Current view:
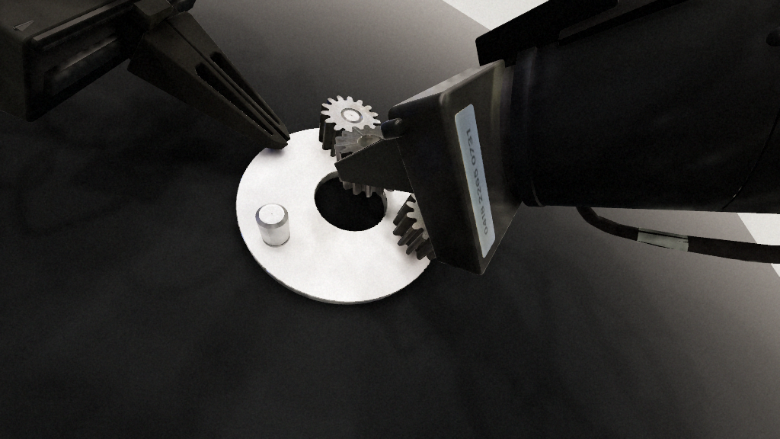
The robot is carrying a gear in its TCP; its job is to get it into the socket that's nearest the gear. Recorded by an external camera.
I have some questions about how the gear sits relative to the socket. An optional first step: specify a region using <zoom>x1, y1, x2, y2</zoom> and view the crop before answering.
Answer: <zoom>260, 110, 420, 270</zoom>
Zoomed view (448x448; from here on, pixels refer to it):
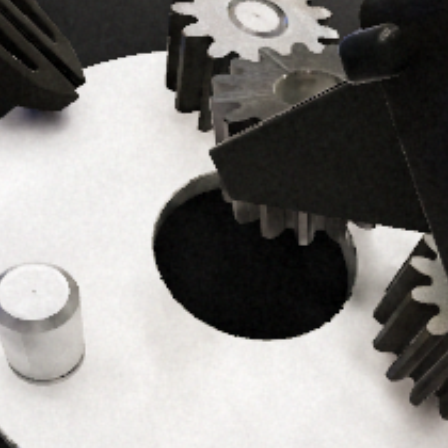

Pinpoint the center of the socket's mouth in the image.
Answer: [259, 248]

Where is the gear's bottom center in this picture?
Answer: [310, 187]

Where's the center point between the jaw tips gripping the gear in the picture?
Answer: [291, 124]

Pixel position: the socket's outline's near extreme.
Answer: [227, 333]

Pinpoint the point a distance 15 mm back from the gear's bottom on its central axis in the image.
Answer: [310, 133]

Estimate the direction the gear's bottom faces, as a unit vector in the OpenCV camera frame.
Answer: [-0.06, 0.67, 0.74]

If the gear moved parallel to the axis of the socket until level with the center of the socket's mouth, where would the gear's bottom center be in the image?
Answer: [298, 218]

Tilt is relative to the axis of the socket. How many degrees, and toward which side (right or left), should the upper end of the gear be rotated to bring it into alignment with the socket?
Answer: 17° to the right

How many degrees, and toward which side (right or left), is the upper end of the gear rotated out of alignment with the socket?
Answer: 17° to the left

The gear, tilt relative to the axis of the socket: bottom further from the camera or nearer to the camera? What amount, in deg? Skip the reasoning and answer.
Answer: 9° nearer

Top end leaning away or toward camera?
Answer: away

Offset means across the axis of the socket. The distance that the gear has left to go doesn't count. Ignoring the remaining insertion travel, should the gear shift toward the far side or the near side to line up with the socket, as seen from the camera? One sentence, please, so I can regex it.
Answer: It should shift toward the near side.
